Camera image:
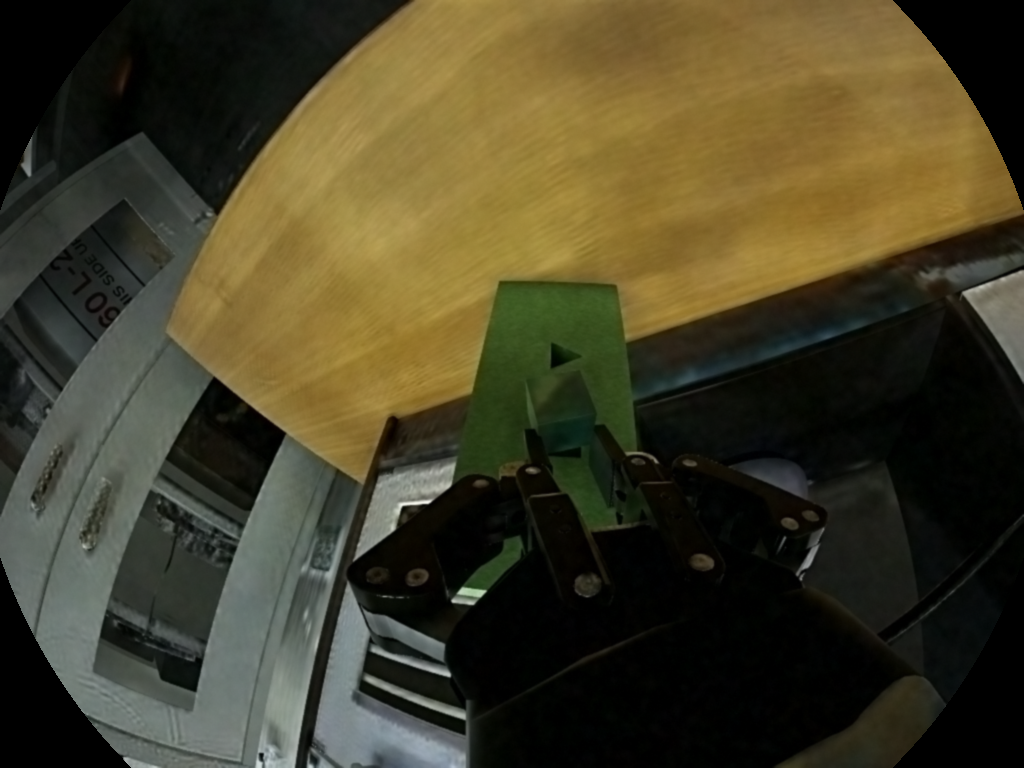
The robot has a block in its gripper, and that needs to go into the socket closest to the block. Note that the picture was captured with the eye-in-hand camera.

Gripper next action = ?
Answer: Twist the block 17 deg clockwise, as seen from its tail end. Shift the block 8.6 mm away from the camera. Then push it straight in.
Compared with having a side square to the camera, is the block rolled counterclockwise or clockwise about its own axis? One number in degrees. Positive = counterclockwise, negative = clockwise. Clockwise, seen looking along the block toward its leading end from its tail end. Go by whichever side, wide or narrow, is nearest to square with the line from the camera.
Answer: 17
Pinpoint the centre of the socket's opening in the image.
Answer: (557, 433)
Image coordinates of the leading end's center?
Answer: (558, 428)
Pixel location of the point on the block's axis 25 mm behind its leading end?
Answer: (560, 395)
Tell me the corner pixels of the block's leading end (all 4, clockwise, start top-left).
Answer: (527, 412), (576, 403), (591, 444), (538, 456)
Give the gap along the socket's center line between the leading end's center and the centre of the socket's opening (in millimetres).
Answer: 18.4 mm
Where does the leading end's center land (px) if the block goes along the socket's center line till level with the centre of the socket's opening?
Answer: (557, 447)
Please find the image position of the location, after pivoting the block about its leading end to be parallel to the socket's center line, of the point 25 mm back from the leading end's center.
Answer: (560, 396)
